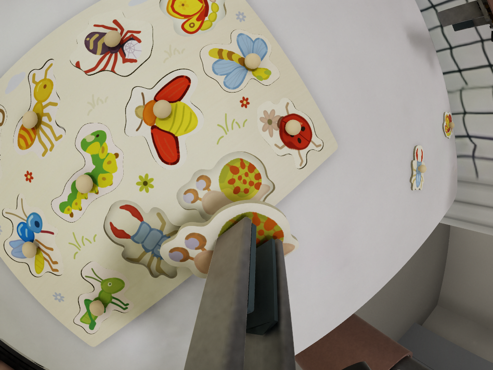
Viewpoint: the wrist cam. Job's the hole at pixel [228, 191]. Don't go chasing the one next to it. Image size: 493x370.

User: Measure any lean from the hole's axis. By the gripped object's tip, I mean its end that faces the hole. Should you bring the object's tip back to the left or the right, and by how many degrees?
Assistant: The left, 13°

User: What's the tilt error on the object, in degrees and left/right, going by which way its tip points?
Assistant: 13° right

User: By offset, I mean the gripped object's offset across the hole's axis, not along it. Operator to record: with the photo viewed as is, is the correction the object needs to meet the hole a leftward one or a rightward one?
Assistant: Rightward

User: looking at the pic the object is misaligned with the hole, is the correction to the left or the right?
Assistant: to the right

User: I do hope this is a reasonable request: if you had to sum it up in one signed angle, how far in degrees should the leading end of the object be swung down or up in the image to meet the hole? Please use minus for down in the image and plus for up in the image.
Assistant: -18°

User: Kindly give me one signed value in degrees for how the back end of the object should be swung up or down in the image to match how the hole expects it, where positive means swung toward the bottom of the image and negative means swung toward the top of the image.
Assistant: -18°

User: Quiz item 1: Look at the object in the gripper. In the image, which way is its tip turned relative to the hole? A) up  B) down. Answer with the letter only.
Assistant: A

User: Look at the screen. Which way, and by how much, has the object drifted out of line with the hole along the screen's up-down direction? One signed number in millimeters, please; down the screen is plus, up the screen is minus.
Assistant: +23.3 mm
